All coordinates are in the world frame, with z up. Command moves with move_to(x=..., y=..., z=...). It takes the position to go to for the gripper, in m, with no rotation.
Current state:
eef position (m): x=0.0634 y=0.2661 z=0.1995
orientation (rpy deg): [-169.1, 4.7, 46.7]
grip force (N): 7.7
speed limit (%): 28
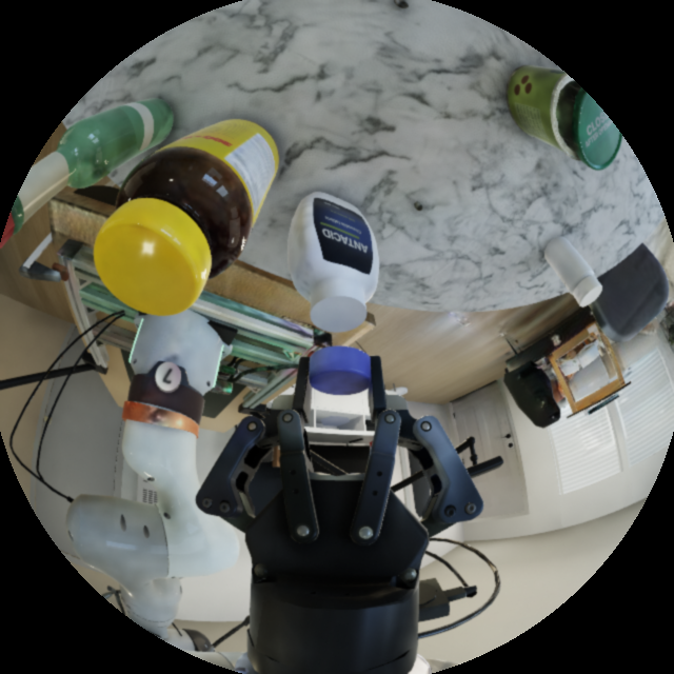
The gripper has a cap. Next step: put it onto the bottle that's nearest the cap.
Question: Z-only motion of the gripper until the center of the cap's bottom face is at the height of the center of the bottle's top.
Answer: move_to(x=0.0634, y=0.2661, z=0.1776)
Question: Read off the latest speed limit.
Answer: 28%
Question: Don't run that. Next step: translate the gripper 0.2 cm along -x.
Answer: move_to(x=0.0614, y=0.2661, z=0.1995)
